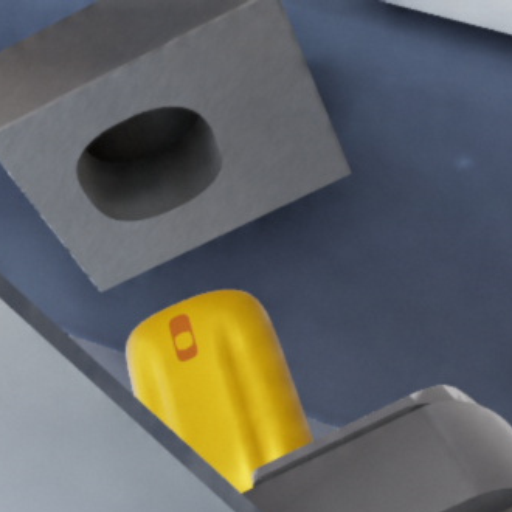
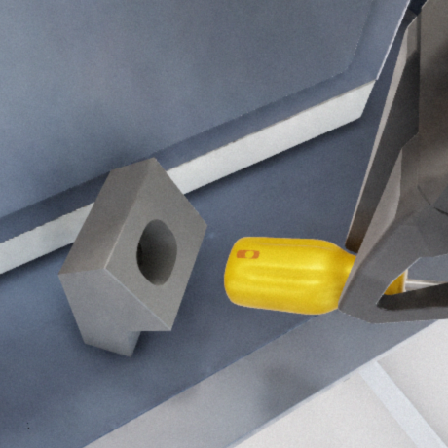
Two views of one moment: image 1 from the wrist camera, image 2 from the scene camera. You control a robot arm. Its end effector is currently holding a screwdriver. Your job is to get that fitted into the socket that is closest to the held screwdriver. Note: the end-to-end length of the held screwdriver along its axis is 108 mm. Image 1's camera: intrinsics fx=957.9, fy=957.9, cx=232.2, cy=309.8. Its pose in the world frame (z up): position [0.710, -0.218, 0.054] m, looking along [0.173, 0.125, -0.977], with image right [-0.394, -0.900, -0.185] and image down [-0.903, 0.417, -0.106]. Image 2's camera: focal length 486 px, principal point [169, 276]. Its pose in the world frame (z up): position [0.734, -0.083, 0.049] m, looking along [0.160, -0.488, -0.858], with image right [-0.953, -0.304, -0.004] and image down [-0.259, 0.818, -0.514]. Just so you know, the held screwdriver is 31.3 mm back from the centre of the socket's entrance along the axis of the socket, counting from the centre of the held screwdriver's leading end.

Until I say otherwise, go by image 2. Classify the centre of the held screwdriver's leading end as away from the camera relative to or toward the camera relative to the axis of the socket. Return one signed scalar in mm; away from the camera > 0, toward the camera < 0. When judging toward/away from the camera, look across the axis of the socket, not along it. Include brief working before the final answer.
Image 2: leading end at [233, 270], socket at [157, 252]
Image 1: leading end at [194, 323], socket at [150, 166]
Let g be the gap along the axis, d the offset away from image 2's camera, and s the offset downward in image 2
s ≈ 11.2 mm
In image 2 it looks 29.3 mm out along the axis: 0.77 g + 0.63 d - 0.02 s = 29.3
In image 1 it looks 0.2 mm across the axis (right is positive): 0.81 d - 0.59 s = 0.2
Solving: g = 31.5 mm, d = 8.4 mm
Final answer: 8.4
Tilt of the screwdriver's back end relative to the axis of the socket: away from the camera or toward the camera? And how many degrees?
away, 8°
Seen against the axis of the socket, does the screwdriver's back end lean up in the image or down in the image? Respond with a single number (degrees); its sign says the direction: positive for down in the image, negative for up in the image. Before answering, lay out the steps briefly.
Leading end at [233, 270]
50 mm back along its center line: [365, 281]
If it were straight, that would be at [360, 257]
The difference has a component of 24.8 px down in the image
At about 2.88 px/mm, that's 24.8 / 2.88 = 8.6 mm
Its back end leans asin(8.6 / 50) = 10° that way, so its leading end points up in the image
Final answer: 10
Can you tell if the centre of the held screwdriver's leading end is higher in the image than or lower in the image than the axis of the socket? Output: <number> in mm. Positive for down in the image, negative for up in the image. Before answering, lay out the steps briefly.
Leading end at [233, 270], socket at [157, 252]
Gap along the axis ≈ 31.3 mm
Pushed straight in, it lands at [172, 276]
Its miss has a component of 25.6 px down in the image
Scale that way ≈ 2.29 px/mm
Offset = 25.6 / 2.29 = 11.2 mm
Final answer: 11.2
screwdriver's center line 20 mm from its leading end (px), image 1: [221, 417]
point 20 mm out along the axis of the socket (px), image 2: [195, 247]
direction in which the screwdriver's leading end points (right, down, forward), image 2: [-0.87, -0.08, 0.49]
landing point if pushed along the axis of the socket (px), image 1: [166, 219]
